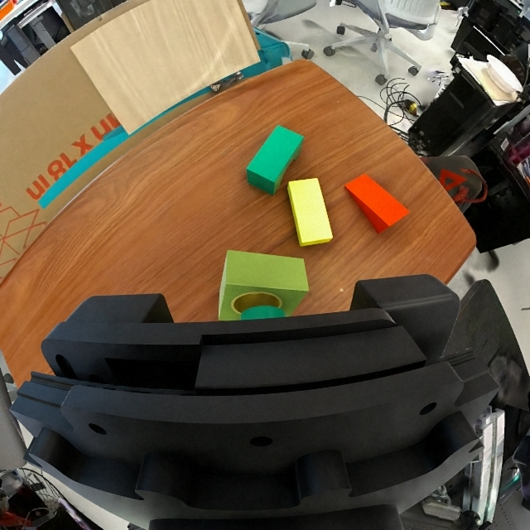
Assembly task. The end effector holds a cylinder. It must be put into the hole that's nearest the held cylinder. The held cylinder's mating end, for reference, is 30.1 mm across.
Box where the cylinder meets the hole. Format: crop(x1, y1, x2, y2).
crop(220, 260, 340, 380)
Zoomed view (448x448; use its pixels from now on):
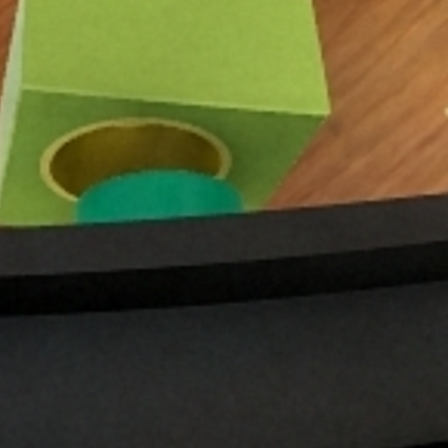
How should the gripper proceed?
Move the cylinder 3.8 mm to the left. Then guide it straight in.
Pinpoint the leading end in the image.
(158, 206)
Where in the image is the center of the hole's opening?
(135, 168)
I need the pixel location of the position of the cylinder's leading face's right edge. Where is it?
(244, 202)
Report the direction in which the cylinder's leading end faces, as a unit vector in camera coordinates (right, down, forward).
[-0.05, -0.81, 0.58]
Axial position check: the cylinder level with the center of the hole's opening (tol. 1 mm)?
No
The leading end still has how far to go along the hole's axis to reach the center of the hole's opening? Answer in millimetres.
7.7 mm
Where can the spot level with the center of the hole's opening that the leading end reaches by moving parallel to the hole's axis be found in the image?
(156, 168)
